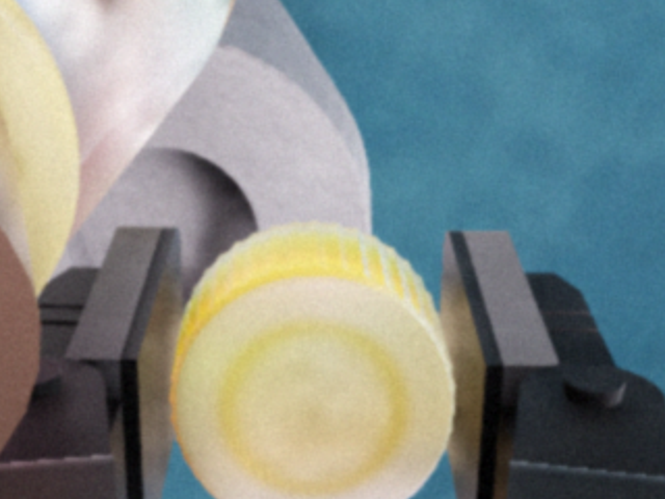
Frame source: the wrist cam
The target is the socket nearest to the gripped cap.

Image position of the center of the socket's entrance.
(162, 242)

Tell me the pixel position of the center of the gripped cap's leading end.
(310, 347)

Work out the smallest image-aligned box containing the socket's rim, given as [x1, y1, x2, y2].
[66, 147, 259, 332]

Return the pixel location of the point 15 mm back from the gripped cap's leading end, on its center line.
(313, 392)

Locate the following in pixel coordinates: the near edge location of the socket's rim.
(187, 150)

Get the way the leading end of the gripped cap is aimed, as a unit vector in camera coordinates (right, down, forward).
[0.00, -0.29, 0.96]

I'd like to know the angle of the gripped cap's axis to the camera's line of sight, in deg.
18.7 deg

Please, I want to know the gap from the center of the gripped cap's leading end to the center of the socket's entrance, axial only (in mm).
62.5 mm

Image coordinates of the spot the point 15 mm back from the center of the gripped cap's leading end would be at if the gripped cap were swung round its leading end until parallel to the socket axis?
(305, 399)

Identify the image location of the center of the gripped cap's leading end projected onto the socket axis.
(91, 395)

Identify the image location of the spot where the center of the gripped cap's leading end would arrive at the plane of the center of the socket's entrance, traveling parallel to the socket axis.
(324, 204)

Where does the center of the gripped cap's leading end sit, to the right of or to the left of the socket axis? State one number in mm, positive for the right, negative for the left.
23.3

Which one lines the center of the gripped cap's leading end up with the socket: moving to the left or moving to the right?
Left

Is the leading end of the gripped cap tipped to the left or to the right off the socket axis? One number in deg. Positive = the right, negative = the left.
-2.3

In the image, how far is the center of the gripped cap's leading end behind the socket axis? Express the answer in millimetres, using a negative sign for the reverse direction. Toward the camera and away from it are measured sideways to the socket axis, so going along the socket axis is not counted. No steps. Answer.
-13.7

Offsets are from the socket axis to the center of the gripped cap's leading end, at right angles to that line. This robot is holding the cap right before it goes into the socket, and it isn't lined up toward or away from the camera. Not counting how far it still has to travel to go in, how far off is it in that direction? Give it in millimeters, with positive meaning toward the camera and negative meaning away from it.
+13.7 mm

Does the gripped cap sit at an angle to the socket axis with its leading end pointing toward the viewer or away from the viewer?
Away

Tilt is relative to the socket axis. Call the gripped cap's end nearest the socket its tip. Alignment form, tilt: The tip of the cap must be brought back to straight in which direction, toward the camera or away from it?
The tip must be brought back 3.7° toward the camera.
